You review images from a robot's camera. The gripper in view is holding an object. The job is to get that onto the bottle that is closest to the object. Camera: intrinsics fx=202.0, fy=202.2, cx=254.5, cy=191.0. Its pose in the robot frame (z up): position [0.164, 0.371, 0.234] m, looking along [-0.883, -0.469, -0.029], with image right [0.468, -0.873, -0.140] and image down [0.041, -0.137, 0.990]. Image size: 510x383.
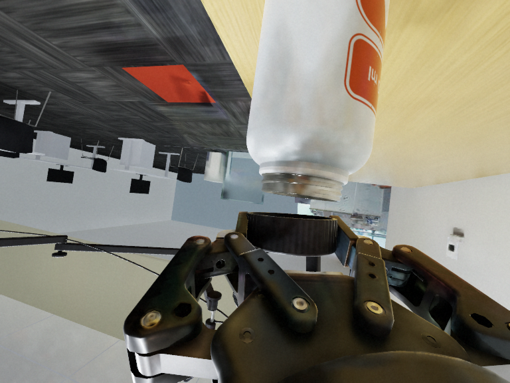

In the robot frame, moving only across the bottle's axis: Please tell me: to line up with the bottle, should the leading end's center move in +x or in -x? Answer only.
+x
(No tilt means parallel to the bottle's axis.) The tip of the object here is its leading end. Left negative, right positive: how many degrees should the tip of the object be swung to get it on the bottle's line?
4°
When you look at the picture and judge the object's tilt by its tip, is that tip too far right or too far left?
The tip is too far left.
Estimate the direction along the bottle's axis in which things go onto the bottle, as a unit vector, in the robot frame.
[0.00, 0.00, -1.00]
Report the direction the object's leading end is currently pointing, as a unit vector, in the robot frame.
[-0.06, 0.05, -1.00]
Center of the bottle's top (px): [299, 196]
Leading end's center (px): [290, 215]
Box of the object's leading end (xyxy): [246, 211, 337, 220]
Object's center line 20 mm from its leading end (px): [288, 241]
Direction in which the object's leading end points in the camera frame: [0.07, -1.00, 0.05]
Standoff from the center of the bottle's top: 15.1 mm
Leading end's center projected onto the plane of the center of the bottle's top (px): [293, 195]
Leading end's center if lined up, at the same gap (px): [296, 216]
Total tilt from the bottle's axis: 5°
